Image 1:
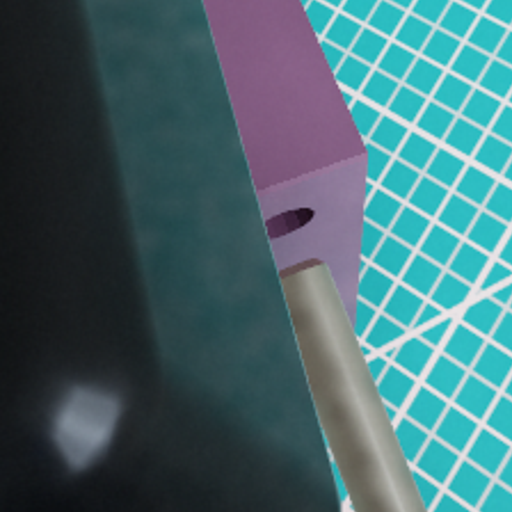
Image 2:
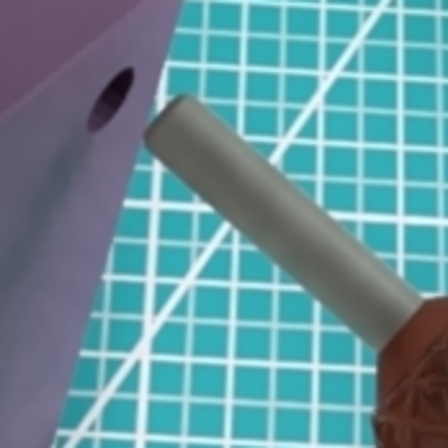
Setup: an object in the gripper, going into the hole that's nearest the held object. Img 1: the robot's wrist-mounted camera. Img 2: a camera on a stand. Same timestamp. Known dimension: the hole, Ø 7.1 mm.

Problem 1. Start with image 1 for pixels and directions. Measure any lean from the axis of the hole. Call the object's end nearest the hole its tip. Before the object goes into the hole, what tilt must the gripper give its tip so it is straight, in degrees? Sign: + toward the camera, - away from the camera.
-13°

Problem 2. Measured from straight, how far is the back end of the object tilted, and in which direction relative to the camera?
13°, away from the camera
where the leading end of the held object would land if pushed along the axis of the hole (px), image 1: (273,217)
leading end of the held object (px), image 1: (293,267)
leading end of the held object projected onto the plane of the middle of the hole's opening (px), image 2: (111,81)
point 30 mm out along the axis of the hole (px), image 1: (395,504)
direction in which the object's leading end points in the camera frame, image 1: [-0.35, -0.89, 0.30]
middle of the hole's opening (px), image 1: (283,224)
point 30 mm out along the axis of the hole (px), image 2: (380,280)
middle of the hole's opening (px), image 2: (110,100)
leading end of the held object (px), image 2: (161,114)
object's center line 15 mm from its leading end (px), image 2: (287,225)
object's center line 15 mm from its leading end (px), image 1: (350,410)

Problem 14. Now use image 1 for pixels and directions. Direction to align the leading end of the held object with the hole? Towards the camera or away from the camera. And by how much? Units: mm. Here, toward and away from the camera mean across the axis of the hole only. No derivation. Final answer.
3.2 mm away

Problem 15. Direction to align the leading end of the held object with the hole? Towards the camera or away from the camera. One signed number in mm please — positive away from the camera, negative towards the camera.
3.2
